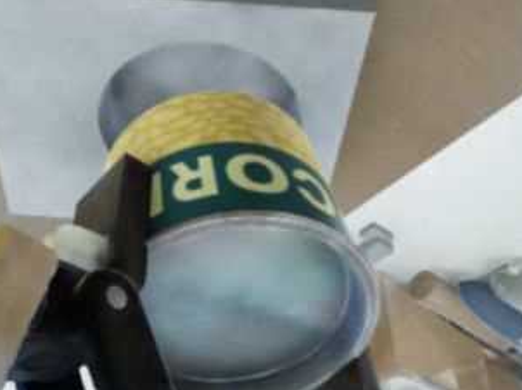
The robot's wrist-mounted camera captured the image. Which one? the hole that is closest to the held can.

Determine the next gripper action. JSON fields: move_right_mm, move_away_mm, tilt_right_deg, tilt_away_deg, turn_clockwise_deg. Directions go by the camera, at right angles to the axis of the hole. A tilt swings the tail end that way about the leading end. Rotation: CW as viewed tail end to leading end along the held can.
{"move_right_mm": -4.6, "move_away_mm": -0.1, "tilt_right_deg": -8, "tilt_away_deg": 10, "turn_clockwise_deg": 0}
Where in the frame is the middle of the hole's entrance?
(199, 127)
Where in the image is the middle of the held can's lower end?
(210, 183)
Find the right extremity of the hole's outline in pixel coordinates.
(301, 133)
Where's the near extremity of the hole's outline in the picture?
(204, 41)
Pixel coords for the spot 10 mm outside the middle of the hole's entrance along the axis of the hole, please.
(198, 147)
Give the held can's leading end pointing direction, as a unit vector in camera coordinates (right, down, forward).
[-0.11, -0.52, 0.85]
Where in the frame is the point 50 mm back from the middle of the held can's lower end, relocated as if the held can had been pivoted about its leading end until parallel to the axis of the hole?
(202, 333)
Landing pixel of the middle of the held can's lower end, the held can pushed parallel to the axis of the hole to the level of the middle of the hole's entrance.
(213, 128)
